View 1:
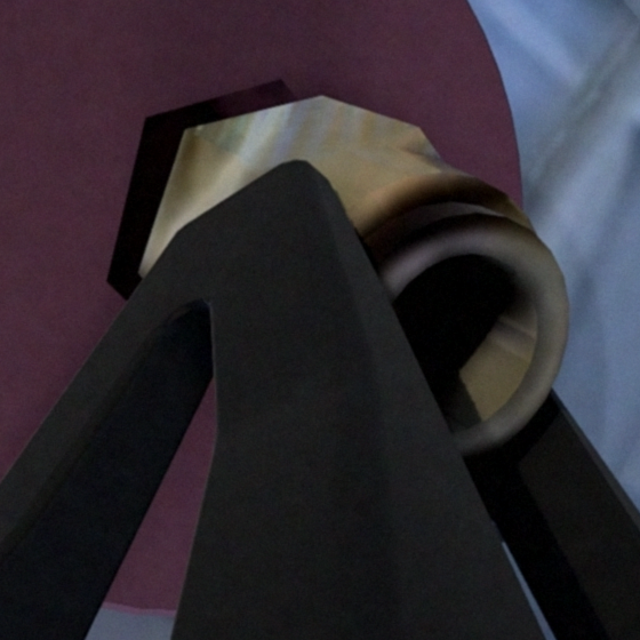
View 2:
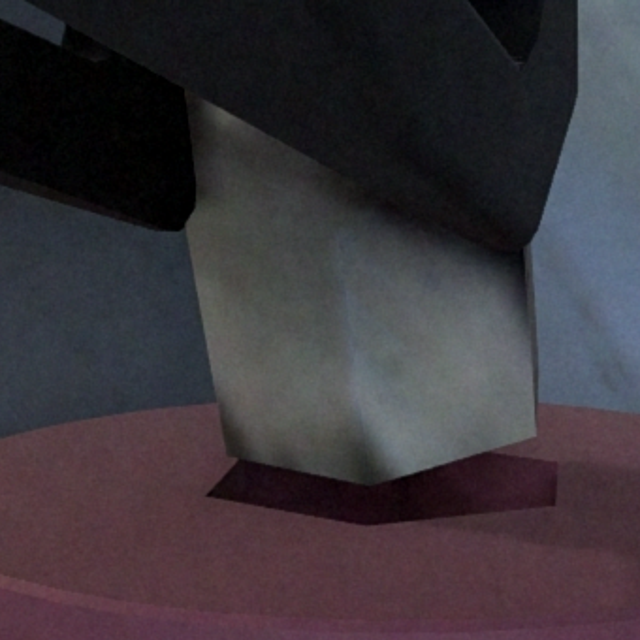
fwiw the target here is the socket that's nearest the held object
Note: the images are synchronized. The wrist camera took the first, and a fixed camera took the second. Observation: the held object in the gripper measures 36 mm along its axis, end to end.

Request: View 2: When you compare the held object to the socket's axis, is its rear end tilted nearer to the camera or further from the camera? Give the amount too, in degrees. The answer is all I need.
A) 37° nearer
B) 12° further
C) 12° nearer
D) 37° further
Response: C
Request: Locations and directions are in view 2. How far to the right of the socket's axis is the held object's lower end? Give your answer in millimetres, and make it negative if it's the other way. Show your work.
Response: Leading end at (387, 410), socket at (389, 478)
Gap along the axis ≈ 6.0 mm
Pushed straight in, it lands at (387, 478)
Its miss has a component of 2.3 px to the left
Scale that way ≈ 11.35 px/mm
Offset = 2.3 / 11.35 = 0.2 mm
Final answer: -0.2
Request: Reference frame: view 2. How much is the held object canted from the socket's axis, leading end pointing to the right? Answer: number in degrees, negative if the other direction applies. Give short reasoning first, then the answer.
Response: Leading end at (387, 410)
10 mm back along its center line: (374, 298)
If it were straight, that would be at (388, 291)
The difference has a component of 13.6 px to the left
At about 11.9 px/mm, that's 13.6 / 11.9 = 1.1 mm
Its rear end leans asin(1.1 / 10) = 6° that way, so its leading end points to the right
Final answer: 6
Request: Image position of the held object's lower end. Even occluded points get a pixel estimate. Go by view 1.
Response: (274, 233)
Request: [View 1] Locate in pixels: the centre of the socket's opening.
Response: (246, 230)
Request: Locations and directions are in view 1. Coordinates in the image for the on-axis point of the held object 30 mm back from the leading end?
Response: (422, 323)
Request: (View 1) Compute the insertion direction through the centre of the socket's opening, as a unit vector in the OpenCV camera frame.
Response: [-0.56, -0.07, 0.82]
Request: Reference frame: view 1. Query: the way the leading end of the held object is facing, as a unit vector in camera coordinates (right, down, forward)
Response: [-0.43, -0.26, 0.87]
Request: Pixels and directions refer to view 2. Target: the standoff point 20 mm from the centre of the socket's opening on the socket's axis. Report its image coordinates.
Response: (390, 242)
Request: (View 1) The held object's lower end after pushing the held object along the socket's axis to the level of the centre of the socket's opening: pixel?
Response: (244, 230)
